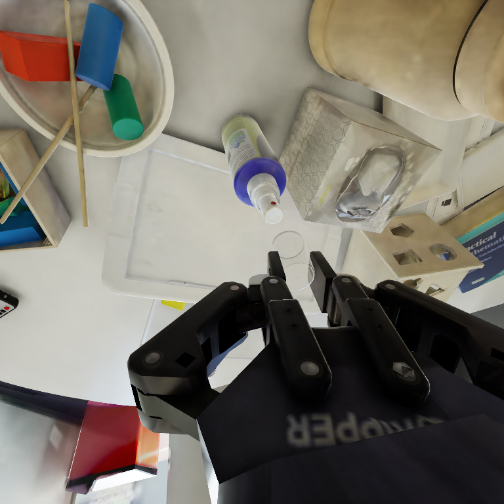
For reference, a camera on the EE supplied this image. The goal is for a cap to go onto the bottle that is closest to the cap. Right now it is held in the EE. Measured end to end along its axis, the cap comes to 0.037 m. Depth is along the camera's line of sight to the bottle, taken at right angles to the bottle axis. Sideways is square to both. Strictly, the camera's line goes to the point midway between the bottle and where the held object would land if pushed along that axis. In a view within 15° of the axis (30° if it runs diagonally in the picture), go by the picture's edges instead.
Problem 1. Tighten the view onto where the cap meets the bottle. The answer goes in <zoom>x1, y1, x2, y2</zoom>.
<zoom>240, 180, 360, 300</zoom>
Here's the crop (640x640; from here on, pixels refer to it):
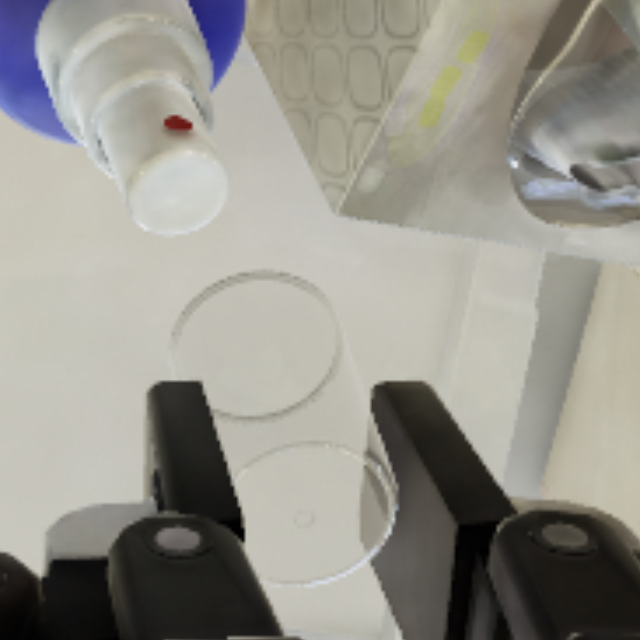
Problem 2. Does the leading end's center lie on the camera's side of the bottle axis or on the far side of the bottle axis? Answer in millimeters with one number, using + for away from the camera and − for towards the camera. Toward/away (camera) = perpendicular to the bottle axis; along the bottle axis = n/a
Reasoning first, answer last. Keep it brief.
Leading end at [256, 348], bottle at [179, 195]
Gap along the axis ≈ 37.2 mm
Pushed straight on, it lands at [189, 189]
Its miss has a component of 1.5 px towards the camera
Scale that way ≈ 5.27 px/mm
Offset = 1.5 / 5.27 = 0.3 mm
Final answer: -0.3
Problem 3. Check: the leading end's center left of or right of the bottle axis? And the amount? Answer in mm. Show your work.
Leading end at [256, 348], bottle at [179, 195]
Gap along the axis ≈ 37.2 mm
Pushed straight on, it lands at [189, 189]
Its miss has a component of 11.5 px right
Scale that way ≈ 6.68 px/mm
Offset = 11.5 / 6.68 = 1.7 mm
Final answer: 1.7 mm right
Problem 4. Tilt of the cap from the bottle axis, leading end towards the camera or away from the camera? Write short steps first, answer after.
If it were straight, the cap would be seen about 44° from end-on
It's seen about 32° from end-on
Its rear end leans 44 - 32 = 12° towards the camera, so its leading end points away from the camera
Final answer: away
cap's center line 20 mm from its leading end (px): [280, 432]
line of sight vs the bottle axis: 38 deg
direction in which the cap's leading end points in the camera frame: [-0.03, -0.53, 0.85]
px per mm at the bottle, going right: 6.7
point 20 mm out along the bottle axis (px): [212, 275]
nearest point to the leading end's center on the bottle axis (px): [244, 354]
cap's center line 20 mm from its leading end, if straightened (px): [300, 454]
